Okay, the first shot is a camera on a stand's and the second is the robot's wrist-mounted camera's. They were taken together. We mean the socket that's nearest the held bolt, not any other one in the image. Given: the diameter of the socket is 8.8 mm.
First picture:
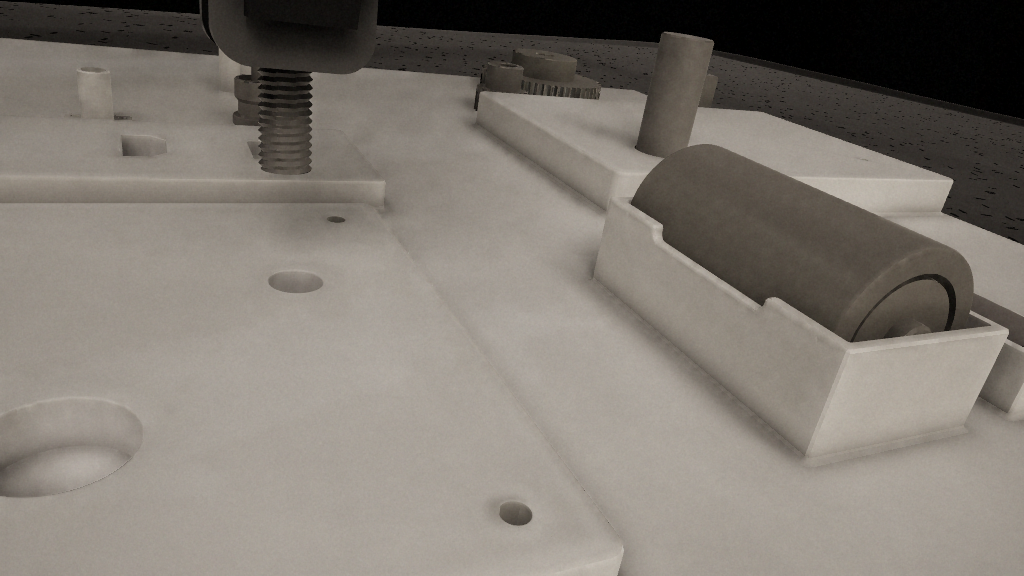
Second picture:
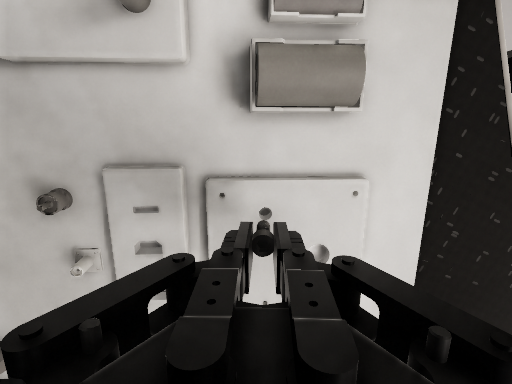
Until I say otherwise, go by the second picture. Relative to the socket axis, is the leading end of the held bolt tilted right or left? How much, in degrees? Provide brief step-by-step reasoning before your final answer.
Leading end at (263, 226)
20 mm back along its center line: (263, 239)
If it were straight, that would be at (266, 239)
The difference has a component of 3.1 px left
At about 1.82 px/mm, that's 3.1 / 1.82 = 1.7 mm
Its rear end leans asin(1.7 / 20) = 5° that way, so its leading end points right
=> 5 degrees right
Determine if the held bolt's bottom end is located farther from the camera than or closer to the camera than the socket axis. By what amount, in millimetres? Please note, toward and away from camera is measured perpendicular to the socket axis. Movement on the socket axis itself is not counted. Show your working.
The second picture: leading end at (263, 226), socket at (265, 213)
The first picture: leading end at (285, 169), socket at (296, 280)
Let g be the gap along the axis, d the offset away from the second picture's camera, and s the offset to the right in the second picture
s ≈ -3.2 mm
In the second picture it looks 7.1 mm out along the axis: 0.33 g + 0.94 d + 0.02 s = 7.1
In the first picture it looks 18.1 mm out along the axis: 0.9 g - 0.17 d - 0.39 s = 18.1
Solving: g = 18.9 mm, d = 1.0 mm
=> 1.0 mm farther
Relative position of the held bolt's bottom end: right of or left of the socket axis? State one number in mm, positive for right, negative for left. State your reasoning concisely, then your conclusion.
Leading end at (263, 226), socket at (265, 213)
Gap along the axis ≈ 18.9 mm
Pushed straight in, it lands at (261, 216)
Its miss has a component of 4.6 px left
Scale that way ≈ 1.47 px/mm
Offset = 4.6 / 1.47 = 3.1 mm
=> -3.1
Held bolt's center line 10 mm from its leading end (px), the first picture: (285, 106)
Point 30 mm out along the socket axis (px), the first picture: (301, 105)
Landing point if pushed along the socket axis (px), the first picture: (283, 274)
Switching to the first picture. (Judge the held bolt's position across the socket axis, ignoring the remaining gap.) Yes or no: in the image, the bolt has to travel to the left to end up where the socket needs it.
No
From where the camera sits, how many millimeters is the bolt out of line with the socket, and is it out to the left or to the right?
2.1 mm, to the left
